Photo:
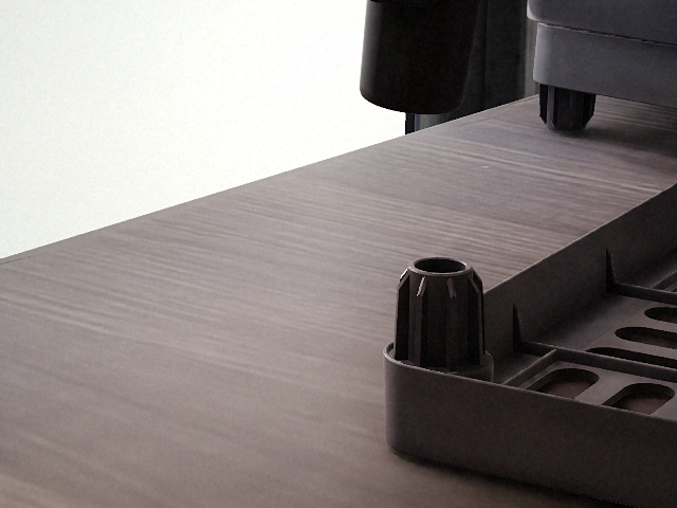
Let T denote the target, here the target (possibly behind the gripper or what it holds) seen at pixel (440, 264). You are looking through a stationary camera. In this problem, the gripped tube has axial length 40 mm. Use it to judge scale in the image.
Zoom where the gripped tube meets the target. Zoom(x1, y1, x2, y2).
zoom(250, 0, 670, 420)
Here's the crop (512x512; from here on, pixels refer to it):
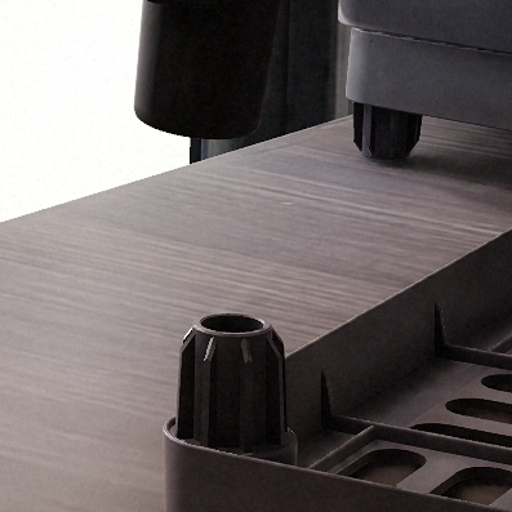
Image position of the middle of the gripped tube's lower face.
[195, 122]
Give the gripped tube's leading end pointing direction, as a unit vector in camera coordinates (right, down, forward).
[-0.11, 0.94, 0.33]
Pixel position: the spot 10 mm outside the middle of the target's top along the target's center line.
[234, 269]
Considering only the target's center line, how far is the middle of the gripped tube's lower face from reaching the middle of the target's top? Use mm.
35.7 mm
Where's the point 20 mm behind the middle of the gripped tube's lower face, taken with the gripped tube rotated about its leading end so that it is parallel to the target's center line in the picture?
[198, 10]
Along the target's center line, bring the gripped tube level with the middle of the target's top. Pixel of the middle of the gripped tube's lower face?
[190, 315]
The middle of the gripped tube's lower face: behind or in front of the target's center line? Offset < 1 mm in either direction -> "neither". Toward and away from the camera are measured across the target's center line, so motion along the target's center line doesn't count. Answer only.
behind
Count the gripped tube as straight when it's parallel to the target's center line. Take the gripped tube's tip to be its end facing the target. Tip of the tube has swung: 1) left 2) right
1
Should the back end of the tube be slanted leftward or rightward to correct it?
It should be slanted leftward.
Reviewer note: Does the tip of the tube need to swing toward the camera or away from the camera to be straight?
The tip needs to swing 3° toward the camera.
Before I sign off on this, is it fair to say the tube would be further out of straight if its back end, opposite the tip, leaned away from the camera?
No
